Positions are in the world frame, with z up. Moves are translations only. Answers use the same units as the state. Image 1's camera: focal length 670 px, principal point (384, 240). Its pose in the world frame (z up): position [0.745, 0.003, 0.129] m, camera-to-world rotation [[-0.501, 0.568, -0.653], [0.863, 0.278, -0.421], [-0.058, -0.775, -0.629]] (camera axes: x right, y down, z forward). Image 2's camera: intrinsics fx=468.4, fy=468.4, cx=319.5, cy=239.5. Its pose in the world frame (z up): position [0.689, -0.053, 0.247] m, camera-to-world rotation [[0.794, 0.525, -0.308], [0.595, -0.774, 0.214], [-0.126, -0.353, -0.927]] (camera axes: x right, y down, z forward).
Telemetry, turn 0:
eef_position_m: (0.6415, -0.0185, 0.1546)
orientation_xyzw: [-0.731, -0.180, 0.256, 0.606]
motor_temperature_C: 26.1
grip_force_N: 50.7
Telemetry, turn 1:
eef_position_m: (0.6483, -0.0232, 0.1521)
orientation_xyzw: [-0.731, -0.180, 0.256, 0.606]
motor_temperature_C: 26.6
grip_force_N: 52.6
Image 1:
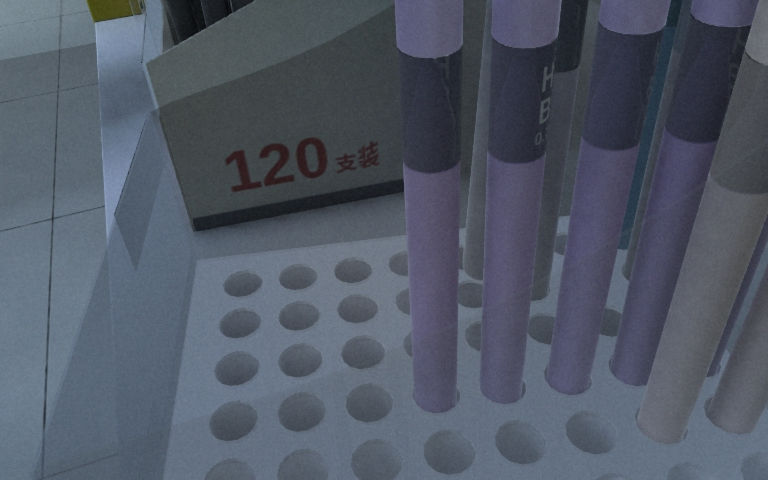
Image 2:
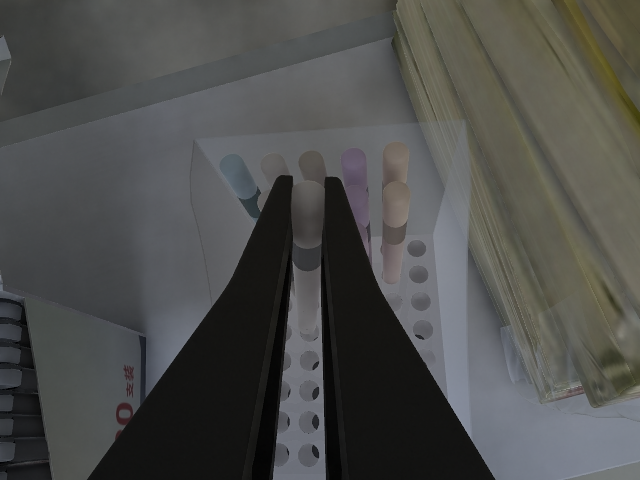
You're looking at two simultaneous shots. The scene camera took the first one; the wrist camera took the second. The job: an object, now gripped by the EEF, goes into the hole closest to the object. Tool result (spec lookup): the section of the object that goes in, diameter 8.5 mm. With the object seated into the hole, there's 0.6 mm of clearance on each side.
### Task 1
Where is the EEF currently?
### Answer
(0.6483, -0.0232, 0.1521)
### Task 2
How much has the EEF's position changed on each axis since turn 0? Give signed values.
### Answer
(0.0068, -0.0047, -0.0025)
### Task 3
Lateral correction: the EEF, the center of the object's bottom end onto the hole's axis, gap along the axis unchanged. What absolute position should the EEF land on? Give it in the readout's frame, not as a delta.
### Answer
(0.6494, -0.0243, 0.1521)
